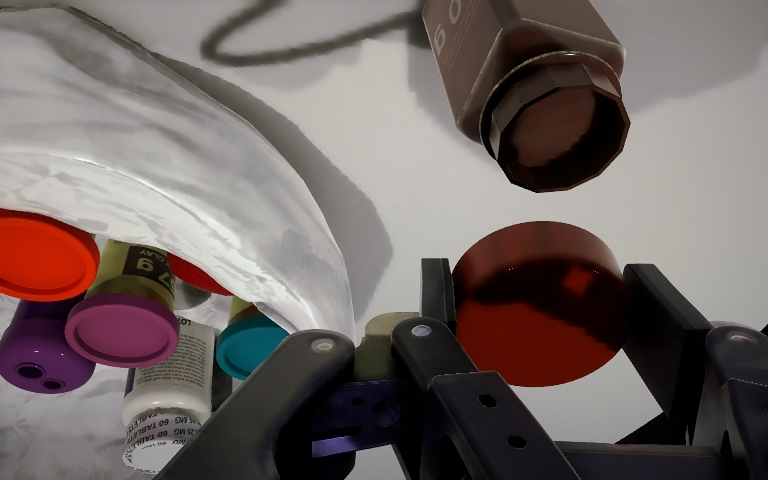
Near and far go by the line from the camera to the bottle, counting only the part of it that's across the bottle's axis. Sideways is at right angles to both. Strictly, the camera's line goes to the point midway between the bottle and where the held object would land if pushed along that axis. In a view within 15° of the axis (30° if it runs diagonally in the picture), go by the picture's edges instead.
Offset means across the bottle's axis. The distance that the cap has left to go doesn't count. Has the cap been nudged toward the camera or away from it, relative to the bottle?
Away from it

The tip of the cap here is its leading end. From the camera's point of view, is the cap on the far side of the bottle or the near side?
The far side

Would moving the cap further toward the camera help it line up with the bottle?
Yes

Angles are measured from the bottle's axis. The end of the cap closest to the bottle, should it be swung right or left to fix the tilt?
It should be swung left.

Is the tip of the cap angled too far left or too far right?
Too far right

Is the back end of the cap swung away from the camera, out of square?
No

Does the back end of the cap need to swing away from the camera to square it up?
Yes

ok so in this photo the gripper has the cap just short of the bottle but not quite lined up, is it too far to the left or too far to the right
too far to the left

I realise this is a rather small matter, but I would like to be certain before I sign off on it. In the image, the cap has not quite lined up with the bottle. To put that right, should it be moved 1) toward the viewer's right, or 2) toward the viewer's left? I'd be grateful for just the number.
1

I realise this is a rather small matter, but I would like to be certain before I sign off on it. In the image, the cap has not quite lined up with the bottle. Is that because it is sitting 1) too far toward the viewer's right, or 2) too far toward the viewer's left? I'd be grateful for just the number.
2
